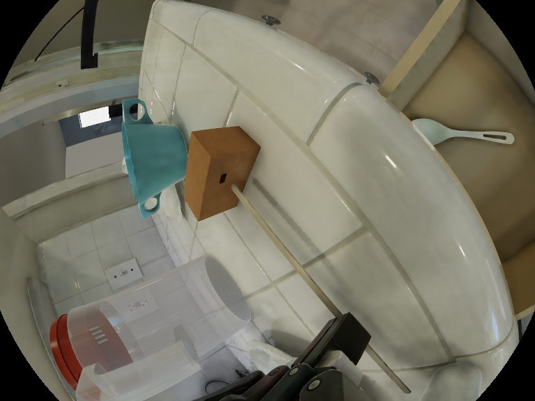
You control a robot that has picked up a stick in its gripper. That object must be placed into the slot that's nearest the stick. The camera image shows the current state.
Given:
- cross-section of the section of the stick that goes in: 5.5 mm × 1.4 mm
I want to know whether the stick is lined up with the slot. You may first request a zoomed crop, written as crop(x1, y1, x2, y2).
crop(200, 150, 300, 250)
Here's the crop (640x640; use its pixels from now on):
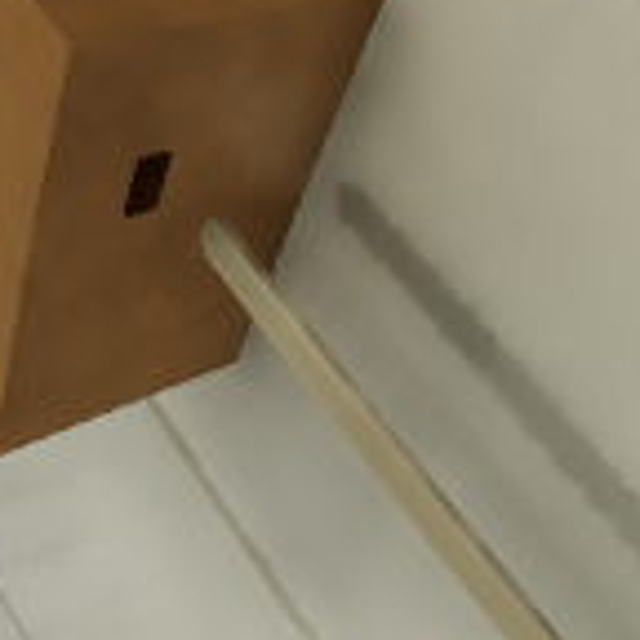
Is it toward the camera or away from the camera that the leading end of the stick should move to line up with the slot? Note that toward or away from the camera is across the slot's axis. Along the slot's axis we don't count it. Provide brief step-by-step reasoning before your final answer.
Leading end at (208, 228), slot at (147, 184)
Gap along the axis ≈ 3.2 mm
Pushed straight in, it lands at (190, 206)
Its miss has a component of 43.7 px away from the camera
Scale that way ≈ 5.49 px/mm
Offset = 43.7 / 5.49 = 8.0 mm
Answer: Toward
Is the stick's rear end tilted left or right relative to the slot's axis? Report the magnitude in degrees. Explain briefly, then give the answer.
Leading end at (208, 228)
30 mm back along its center line: (389, 458)
If it were straight, that would be at (392, 458)
The difference has a component of 2.5 px left
At about 11.25 px/mm, that's 2.5 / 11.25 = 0.2 mm
Its rear end leans asin(0.2 / 30) = 0° that way
Answer: 0°
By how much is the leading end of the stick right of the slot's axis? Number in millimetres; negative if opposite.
2.1
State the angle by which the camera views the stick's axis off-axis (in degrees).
59°
